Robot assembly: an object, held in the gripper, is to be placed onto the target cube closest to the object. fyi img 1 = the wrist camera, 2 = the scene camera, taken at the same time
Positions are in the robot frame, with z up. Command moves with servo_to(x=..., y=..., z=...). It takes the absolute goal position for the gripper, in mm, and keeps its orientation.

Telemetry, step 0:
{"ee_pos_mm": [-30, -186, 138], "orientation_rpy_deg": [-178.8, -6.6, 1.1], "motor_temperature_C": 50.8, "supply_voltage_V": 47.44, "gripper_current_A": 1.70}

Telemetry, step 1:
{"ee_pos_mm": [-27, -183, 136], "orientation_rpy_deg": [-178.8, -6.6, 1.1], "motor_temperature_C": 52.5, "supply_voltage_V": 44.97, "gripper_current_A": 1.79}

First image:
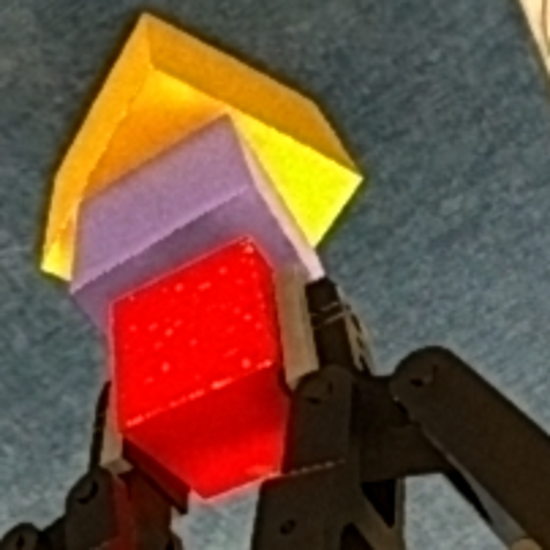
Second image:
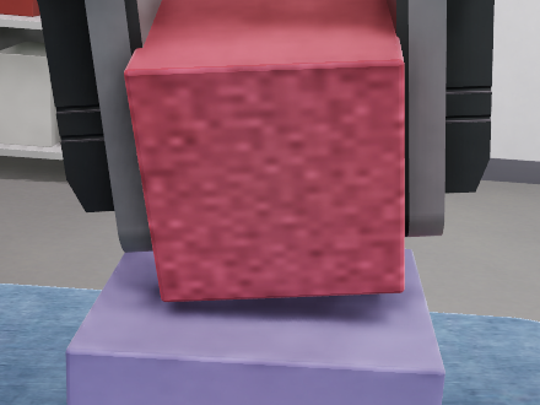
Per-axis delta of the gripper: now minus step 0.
[3, 3, -2]
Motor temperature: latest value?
52.5 C
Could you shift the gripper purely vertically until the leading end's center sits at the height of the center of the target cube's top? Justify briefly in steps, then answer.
Now at [-27, -183, 136]
Move by [0, 0, -7]
x: -27 + 0 = -27
y: -183 + 0 = -183
z: 136 - 7 = 129
=> servo_to(x=-27, y=-183, z=129)
